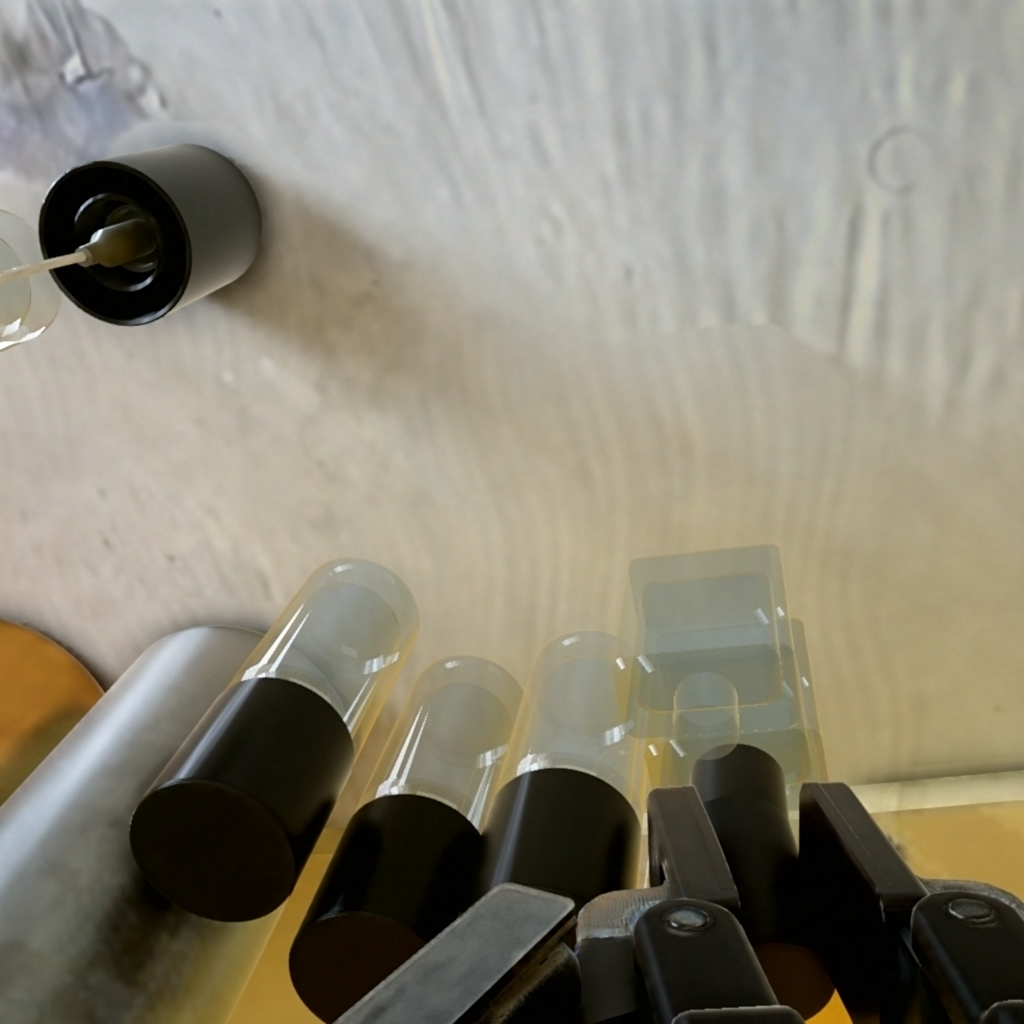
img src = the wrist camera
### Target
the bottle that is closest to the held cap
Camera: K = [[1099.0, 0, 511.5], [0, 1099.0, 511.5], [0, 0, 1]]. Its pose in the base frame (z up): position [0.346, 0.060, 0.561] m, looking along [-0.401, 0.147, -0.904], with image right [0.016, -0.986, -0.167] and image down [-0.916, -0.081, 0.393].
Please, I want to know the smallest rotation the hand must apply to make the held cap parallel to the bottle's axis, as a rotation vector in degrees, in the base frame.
[-10, 6, 0]
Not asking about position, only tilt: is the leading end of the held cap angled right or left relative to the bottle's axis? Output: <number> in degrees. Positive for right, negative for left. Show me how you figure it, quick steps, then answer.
Leading end at [731, 840]
20 mm back along its center line: [757, 944]
If it were straight, that would be at [733, 933]
The difference has a component of 24.3 px right
At about 7.14 px/mm, that's 24.3 / 7.14 = 3.4 mm
Its back end leans asin(3.4 / 20) = 10° that way, so its leading end points left
So: -10
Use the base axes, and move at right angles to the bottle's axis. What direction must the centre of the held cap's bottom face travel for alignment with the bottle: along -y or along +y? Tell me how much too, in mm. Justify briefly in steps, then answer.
Move right ≈ -4.3 mm, along [0.09, -1.00, 0.00]
Move to the far side ≈ 2.5 mm, along [-1.00, -0.09, 0.00]
y: -4.3 × -1.0 + 2.5 × -0.09 = 4.1 mm
So: +y, 4.1 mm
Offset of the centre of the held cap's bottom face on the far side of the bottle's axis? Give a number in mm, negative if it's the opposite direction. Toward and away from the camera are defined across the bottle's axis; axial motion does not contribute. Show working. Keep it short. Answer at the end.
Leading end at [731, 840], bottle at [705, 732]
Gap along the axis ≈ 33.4 mm
Pushed straight on, it lands at [729, 722]
Its miss has a component of 11.3 px to the near side
Scale that way ≈ 4.49 px/mm
Offset = 11.3 / 4.49 = 2.5 mm
So: -2.5
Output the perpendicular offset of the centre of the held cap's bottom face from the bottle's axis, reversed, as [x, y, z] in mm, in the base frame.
[-2.9, 4.1, 0.0]
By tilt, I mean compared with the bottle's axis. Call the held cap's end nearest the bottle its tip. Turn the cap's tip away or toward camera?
away
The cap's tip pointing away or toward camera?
toward
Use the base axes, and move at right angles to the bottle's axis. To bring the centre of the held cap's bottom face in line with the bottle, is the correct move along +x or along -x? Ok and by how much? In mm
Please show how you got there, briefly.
Move right ≈ -4.3 mm, along [0.09, -1.00, 0.00]
Move to the far side ≈ 2.5 mm, along [-1.00, -0.09, 0.00]
x: -4.3 × 0.09 + 2.5 × -1.0 = -2.9 mm
So: -x, 2.9 mm
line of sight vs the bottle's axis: 34°
